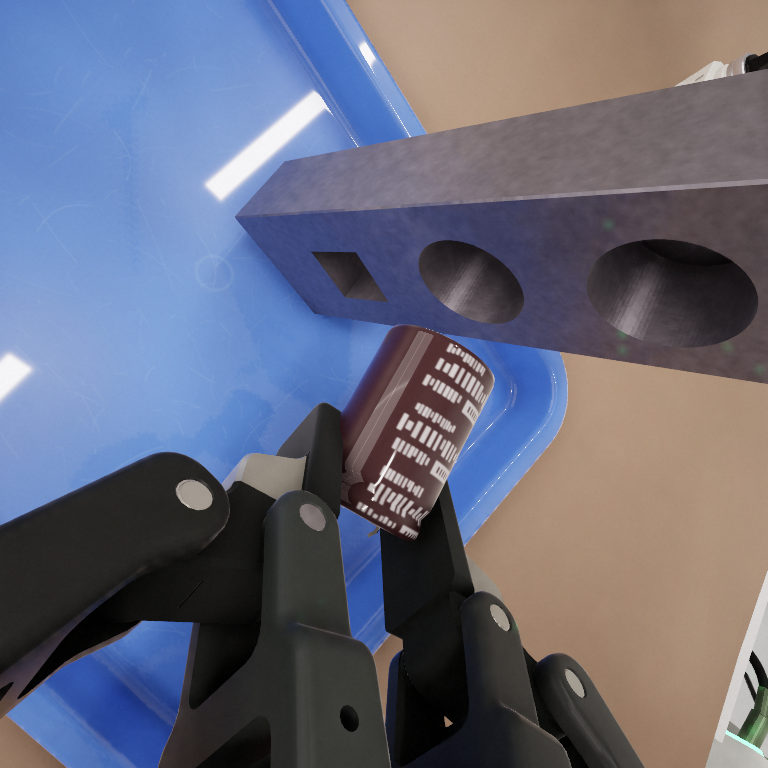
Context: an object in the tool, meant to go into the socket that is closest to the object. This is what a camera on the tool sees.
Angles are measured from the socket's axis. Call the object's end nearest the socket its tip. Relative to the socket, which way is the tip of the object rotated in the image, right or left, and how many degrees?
Left, 3.0 degrees
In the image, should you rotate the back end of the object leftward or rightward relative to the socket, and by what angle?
Leftward, 3.0°
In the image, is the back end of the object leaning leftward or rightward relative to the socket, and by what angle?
Rightward, 3.0°
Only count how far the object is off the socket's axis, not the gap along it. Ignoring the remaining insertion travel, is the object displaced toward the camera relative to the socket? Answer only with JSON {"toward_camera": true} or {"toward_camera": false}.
{"toward_camera": true}
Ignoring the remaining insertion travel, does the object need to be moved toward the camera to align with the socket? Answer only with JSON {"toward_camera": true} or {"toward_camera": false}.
{"toward_camera": false}
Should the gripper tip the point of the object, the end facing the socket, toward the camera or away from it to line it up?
Away from it
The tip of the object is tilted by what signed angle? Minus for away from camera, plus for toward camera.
+6.7°
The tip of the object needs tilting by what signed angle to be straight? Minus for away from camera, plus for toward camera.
-6.7°
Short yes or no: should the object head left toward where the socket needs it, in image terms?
Yes
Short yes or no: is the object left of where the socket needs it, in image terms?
No
